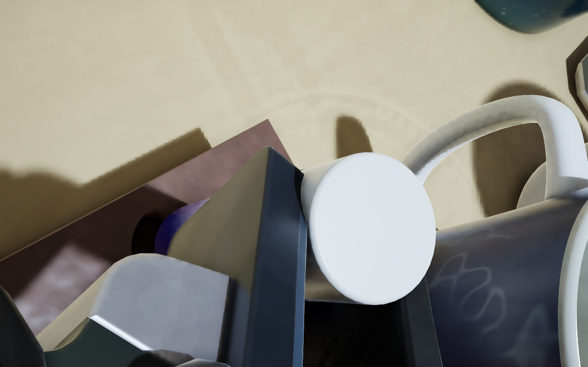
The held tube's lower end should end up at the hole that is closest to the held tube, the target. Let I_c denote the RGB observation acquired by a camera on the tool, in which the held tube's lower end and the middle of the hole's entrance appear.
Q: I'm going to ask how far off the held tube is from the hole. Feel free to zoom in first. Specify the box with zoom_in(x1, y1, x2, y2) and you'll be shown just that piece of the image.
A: zoom_in(110, 0, 470, 360)
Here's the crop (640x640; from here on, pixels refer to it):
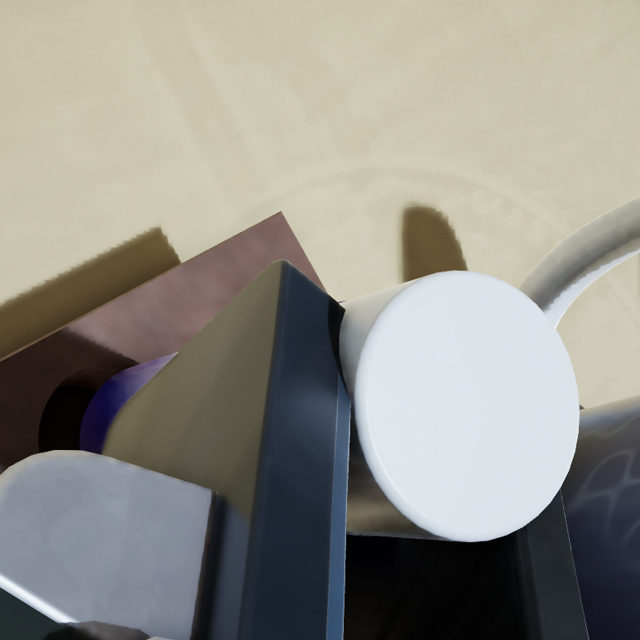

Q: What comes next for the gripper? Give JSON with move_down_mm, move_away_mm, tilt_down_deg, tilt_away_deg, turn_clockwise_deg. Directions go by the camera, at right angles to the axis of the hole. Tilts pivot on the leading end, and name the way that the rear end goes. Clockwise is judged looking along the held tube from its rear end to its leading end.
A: {"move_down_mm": -1.7, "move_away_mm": -2.2, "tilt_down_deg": -4, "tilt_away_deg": 8, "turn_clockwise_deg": 0}
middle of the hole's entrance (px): [117, 441]
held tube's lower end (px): [155, 441]
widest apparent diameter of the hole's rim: 162 px
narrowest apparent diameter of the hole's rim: 150 px
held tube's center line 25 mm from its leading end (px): [236, 431]

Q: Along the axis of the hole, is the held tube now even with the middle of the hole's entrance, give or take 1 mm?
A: no
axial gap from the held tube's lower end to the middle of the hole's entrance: 5.4 mm
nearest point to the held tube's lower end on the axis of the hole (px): [135, 434]
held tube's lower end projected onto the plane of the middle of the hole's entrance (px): [137, 448]
